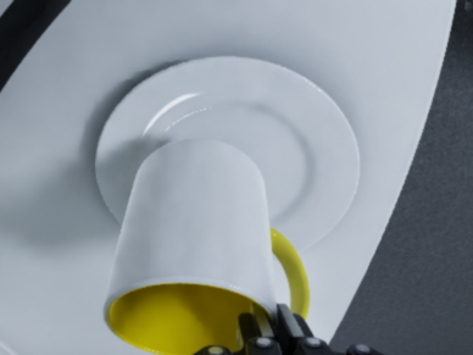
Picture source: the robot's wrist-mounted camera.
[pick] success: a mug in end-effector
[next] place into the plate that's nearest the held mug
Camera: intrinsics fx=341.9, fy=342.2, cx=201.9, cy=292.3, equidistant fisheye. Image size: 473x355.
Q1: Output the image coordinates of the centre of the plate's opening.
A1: (227, 187)
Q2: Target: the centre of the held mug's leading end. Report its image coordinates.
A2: (199, 191)
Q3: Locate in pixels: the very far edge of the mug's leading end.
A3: (199, 233)
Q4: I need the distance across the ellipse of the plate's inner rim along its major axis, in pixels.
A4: 253 px
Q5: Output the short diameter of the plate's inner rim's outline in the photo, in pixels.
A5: 198 px
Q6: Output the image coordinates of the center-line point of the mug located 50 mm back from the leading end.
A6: (194, 252)
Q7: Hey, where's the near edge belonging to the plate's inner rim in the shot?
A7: (236, 65)
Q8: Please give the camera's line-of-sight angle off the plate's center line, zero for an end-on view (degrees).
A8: 39 deg
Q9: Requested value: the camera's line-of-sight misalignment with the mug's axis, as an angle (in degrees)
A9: 41 deg
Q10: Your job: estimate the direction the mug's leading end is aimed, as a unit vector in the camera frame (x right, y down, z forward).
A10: [0.05, -0.85, 0.53]
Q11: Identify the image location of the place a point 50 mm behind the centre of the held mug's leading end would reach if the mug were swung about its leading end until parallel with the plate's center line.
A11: (194, 251)
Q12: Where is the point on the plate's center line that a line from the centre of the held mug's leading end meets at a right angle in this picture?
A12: (227, 206)
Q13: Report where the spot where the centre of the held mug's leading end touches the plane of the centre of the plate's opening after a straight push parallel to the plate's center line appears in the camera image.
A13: (201, 171)
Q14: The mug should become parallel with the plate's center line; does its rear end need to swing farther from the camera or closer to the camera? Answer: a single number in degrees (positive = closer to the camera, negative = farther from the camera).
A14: 1
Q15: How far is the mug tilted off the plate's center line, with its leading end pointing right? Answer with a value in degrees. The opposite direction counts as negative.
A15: 0
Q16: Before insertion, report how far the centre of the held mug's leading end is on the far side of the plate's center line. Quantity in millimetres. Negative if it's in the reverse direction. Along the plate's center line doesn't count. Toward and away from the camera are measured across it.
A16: -12.6
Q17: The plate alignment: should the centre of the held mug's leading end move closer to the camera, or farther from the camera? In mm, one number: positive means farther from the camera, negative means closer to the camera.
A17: 12.6
